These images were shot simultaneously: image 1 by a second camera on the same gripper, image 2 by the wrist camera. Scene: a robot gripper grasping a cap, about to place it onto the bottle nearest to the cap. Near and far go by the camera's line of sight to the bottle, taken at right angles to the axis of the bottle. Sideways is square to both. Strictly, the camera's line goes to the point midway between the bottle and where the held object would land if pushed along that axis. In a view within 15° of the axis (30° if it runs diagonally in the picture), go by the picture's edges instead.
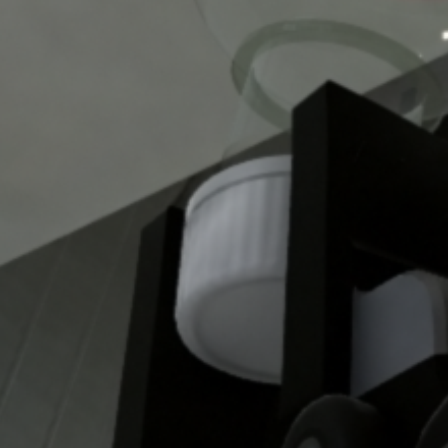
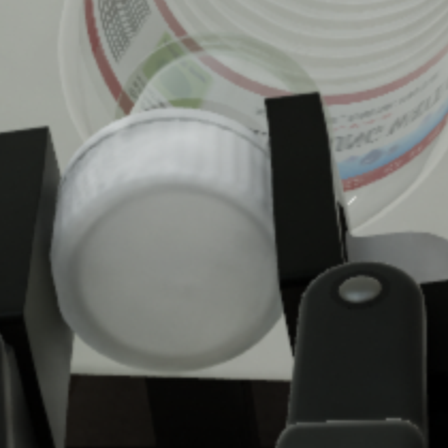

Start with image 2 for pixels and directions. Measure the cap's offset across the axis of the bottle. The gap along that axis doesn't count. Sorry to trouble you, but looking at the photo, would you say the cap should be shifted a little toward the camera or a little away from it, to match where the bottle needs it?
toward

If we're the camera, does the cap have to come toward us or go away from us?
toward us

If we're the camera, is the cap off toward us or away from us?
away from us

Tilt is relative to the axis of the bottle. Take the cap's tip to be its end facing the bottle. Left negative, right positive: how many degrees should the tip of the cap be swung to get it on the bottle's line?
13°

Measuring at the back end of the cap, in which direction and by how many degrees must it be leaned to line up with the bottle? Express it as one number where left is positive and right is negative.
+13°

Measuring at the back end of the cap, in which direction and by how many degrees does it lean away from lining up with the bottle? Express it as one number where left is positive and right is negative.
-13°

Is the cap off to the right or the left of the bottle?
It's off to the left.

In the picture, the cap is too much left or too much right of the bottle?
Too much left
